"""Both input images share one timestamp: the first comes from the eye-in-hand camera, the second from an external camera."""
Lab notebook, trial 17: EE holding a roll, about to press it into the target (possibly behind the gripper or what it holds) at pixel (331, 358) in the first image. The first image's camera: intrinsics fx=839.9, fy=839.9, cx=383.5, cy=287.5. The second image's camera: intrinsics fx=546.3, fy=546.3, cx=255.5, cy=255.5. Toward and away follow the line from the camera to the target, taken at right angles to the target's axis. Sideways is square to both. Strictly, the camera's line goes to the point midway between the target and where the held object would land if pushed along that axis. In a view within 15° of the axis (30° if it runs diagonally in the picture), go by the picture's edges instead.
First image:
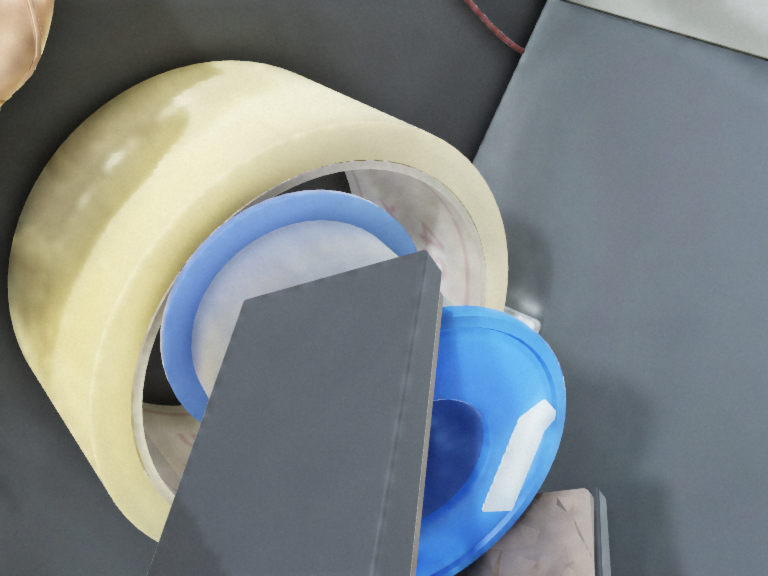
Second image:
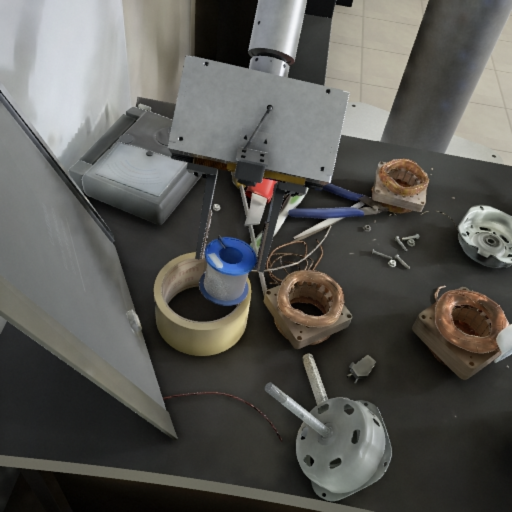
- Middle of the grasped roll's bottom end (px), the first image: [298, 319]
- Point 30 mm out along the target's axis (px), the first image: [422, 438]
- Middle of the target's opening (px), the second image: [203, 288]
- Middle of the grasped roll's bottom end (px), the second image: [223, 286]
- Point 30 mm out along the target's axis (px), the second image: [204, 269]
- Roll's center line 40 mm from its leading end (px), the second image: [230, 258]
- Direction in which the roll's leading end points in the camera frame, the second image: [-0.20, 0.71, 0.67]
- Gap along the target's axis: 7.5 mm
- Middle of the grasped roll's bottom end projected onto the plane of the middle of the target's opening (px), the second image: [223, 291]
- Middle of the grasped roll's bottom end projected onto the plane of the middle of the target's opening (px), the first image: [277, 302]

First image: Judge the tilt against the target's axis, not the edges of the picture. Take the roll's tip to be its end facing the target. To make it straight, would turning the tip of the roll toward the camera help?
Yes

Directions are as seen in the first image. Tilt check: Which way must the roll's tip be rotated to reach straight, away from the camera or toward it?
The tip must be rotated 5° toward the camera.

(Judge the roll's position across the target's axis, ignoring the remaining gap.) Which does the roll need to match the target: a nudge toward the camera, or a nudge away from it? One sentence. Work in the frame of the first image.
It needs a nudge away from the camera.

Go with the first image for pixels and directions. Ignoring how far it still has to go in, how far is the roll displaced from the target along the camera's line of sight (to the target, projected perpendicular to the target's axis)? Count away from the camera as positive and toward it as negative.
-20.4 mm

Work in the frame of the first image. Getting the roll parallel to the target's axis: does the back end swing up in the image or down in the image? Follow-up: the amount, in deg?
Up, 6 deg

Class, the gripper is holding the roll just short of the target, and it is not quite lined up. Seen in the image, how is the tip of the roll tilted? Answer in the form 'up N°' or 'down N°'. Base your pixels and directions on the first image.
up 6°
